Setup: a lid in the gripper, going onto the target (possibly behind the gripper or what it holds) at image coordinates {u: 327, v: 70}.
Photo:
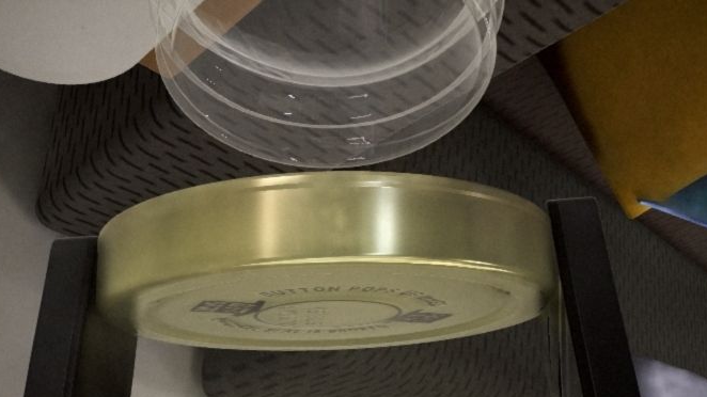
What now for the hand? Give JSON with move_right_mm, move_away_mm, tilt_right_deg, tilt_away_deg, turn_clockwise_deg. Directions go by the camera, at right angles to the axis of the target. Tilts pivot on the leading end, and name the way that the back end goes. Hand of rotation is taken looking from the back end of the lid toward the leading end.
{"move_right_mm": -0.2, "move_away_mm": 0.5, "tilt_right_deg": -2, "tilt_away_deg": -16, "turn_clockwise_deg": 0}
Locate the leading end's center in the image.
(328, 246)
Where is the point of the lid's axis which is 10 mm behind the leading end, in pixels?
(330, 312)
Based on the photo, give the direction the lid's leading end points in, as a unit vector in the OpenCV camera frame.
[-0.04, -0.96, 0.28]
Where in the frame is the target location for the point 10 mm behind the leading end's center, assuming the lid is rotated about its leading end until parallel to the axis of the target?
(328, 306)
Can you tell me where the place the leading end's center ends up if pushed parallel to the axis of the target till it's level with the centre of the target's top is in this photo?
(328, 68)
